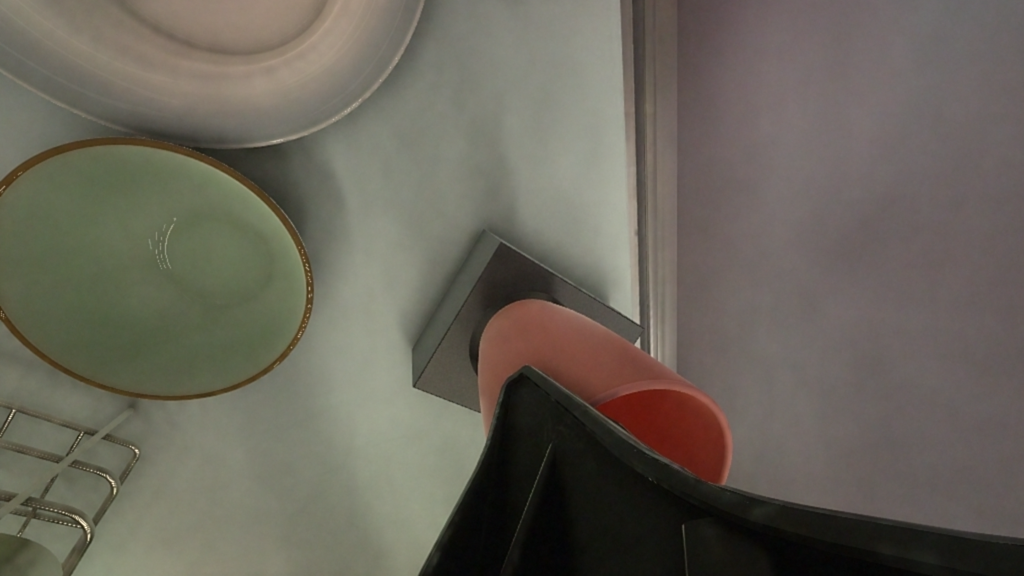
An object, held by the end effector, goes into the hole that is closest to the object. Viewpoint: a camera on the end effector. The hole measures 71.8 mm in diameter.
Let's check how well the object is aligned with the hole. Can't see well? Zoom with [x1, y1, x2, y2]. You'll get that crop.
[380, 200, 650, 470]
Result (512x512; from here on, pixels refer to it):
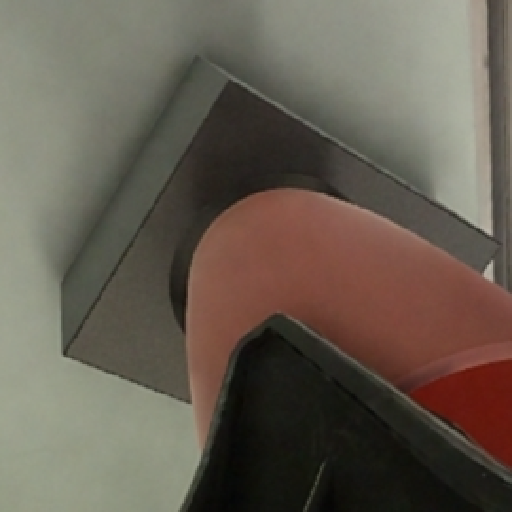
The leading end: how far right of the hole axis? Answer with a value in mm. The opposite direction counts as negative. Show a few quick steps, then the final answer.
Leading end at [276, 270], hole at [274, 275]
Gap along the axis ≈ 20.8 mm
Pushed straight in, it lands at [257, 243]
Its miss has a component of 17.3 px left
Scale that way ≈ 2.9 px/mm
Offset = 17.3 / 2.9 = 6.0 mm
So: -6.0
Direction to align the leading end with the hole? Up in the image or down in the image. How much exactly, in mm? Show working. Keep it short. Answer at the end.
Leading end at [276, 270], hole at [274, 275]
Gap along the axis ≈ 20.8 mm
Pushed straight in, it lands at [257, 243]
Its miss has a component of 33.9 px up in the image
Scale that way ≈ 2.74 px/mm
Offset = 33.9 / 2.74 = 12.4 mm
So: Down, 12.4 mm
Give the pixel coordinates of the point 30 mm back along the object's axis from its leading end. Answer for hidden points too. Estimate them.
[310, 320]
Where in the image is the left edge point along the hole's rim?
[168, 288]
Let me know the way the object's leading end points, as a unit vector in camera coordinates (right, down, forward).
[-0.26, -0.30, 0.92]
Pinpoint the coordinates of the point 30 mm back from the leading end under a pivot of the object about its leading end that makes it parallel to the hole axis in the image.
[310, 319]
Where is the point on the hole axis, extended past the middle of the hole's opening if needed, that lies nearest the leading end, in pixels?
[294, 304]
